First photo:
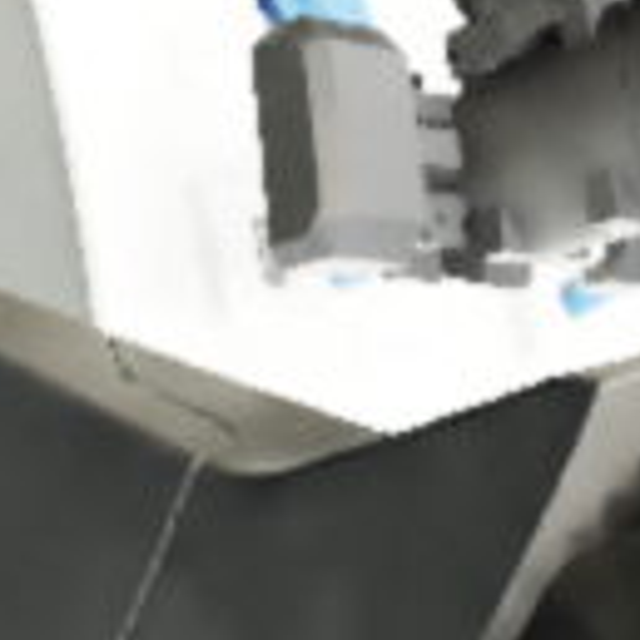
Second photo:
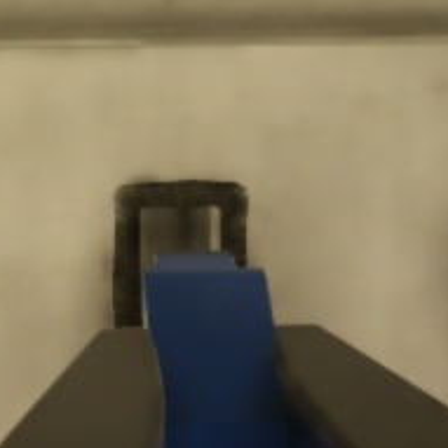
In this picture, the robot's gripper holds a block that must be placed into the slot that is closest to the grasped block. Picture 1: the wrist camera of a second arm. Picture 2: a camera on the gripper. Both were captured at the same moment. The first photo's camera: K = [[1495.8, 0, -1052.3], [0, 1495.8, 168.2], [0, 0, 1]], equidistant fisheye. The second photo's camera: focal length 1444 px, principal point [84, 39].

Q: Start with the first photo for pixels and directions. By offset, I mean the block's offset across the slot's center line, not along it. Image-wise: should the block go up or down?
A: Up
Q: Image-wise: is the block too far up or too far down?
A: Too far down
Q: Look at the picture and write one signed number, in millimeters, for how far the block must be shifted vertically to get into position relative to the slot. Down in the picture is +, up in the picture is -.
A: -1.9 mm
